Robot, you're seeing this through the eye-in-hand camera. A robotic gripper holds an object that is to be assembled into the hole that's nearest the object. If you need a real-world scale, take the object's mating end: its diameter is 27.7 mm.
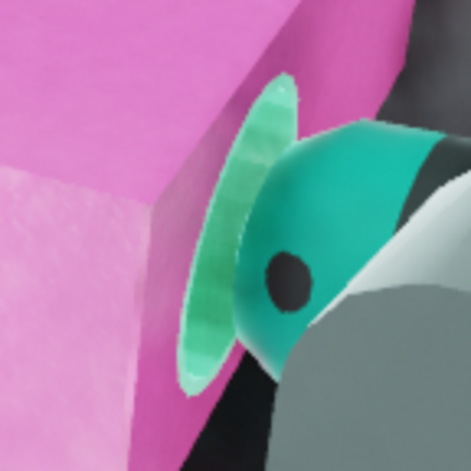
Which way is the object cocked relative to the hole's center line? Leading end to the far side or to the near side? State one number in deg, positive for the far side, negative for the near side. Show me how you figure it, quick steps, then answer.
If it were straight, the object would be seen about 78° from end-on
It's seen about 72° from end-on
Its rear end leans 78 - 72 = 6° to the near side, so its leading end points to the far side
=> 6

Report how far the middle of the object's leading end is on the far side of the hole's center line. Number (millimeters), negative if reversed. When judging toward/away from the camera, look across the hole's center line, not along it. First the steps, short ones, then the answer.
Leading end at (256, 236), hole at (242, 231)
Gap along the axis ≈ 2.1 mm
Pushed straight in, it lands at (236, 231)
Its miss has a component of 5.8 px to the near side
Scale that way ≈ 2.29 px/mm
Offset = 5.8 / 2.29 = 2.5 mm
=> -2.5
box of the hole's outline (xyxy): [183, 89, 293, 379]
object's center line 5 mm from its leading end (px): (304, 248)
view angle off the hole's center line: 77°
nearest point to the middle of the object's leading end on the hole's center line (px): (262, 237)
